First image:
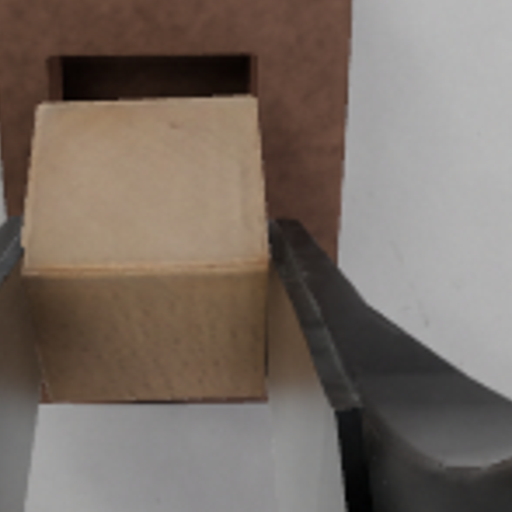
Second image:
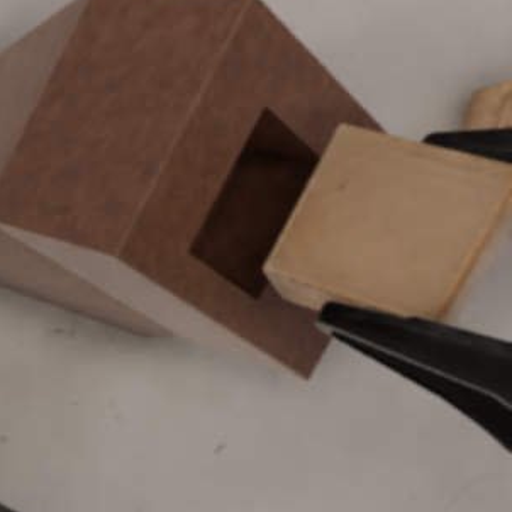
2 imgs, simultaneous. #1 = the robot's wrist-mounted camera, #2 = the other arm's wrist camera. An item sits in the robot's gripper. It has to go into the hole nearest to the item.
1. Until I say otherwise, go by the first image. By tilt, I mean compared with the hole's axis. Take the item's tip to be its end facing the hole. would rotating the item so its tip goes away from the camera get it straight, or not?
yes
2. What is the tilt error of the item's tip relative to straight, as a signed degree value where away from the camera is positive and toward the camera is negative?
-19°
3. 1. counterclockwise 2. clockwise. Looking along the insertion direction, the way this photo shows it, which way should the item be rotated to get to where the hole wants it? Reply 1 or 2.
2
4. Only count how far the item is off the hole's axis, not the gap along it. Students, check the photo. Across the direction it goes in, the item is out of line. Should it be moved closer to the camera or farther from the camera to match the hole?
Farther
